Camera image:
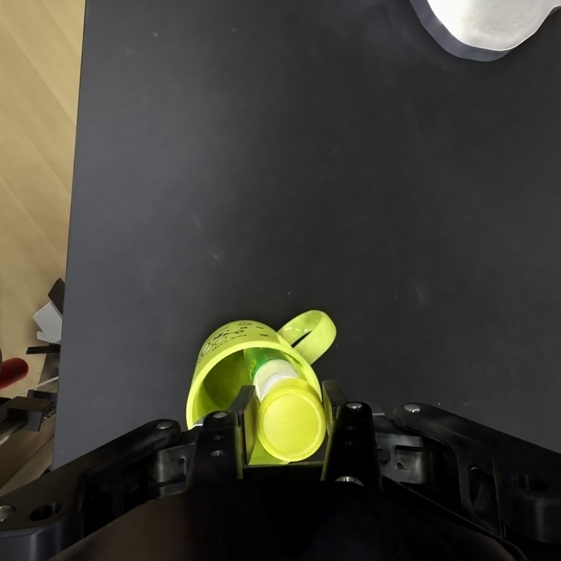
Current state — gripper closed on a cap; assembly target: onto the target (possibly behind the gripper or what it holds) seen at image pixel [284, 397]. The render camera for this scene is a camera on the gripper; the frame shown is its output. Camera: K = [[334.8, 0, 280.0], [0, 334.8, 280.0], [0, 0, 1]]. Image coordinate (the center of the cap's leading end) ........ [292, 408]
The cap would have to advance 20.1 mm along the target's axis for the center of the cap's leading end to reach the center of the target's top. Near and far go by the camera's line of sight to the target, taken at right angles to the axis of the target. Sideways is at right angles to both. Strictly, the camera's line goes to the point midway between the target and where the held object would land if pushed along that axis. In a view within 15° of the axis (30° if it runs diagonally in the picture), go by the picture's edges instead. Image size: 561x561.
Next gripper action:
Swing the cap's rear end 7° right and 16° to the far side, pivoting on its leading end. Move the cap 2 mm to the far side. Then slide it straight on.
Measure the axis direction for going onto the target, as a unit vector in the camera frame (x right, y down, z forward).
[-0.18, -0.04, 0.98]
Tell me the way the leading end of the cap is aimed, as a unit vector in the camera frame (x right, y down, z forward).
[0.05, 0.16, 0.99]
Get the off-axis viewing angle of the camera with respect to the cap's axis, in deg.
12
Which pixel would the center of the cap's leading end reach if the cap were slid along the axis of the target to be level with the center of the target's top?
[284, 394]
